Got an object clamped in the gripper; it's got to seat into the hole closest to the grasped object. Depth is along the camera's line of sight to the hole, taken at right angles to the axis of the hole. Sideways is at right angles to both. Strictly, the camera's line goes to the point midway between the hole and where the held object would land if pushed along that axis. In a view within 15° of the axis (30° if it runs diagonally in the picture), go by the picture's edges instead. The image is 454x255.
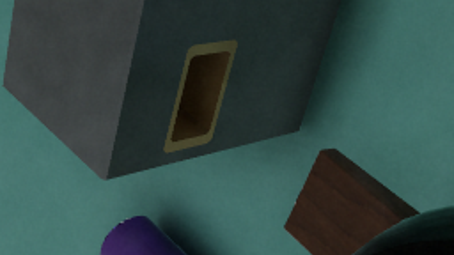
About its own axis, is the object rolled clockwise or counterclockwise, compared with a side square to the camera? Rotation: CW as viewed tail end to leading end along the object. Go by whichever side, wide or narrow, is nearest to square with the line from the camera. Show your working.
Across its leading end, its midline runs from (289,226) to (326,146)
Square to the camera, that would run from (275,225) to (339,150)
So it's rolled about 30° counterclockwise
Answer: Counterclockwise
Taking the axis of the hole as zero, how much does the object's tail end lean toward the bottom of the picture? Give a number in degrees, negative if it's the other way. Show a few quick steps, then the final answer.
Leading end at (307,187)
10 mm back along its center line: (356,228)
If it were straight, that would be at (356,227)
The difference has a component of 0.5 px toward the bottom of the picture
At about 7.26 px/mm, that's 0.5 / 7.26 = 0.1 mm
Its tail end leans asin(0.1 / 10) = 1° that way, so its leading end points toward the top of the picture
Answer: +1
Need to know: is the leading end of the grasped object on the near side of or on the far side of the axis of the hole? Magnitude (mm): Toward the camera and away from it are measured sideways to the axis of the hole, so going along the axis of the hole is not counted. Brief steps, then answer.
Leading end at (307,187), hole at (200,96)
Gap along the axis ≈ 27.3 mm
Pushed straight in, it lands at (188,89)
Its miss has a component of 14.2 px to the near side
Scale that way ≈ 4.11 px/mm
Offset = 14.2 / 4.11 = 3.5 mm
Answer: Near side, 3.5 mm
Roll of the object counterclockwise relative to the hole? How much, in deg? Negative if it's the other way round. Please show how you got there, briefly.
Across its leading end, its midline runs from (289,226) to (326,146)
Matched to the hole, that would run from (294,225) to (321,147)
So it's rolled about 9° clockwise
Answer: -9
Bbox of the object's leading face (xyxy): [280, 145, 335, 228]
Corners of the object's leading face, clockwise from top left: (318,147), (335,145), (297,224), (280,228)
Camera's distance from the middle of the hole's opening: 15.2 cm
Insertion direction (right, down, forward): [-0.74, -0.55, 0.40]
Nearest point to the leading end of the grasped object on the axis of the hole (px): (317,193)
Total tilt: 1 degree
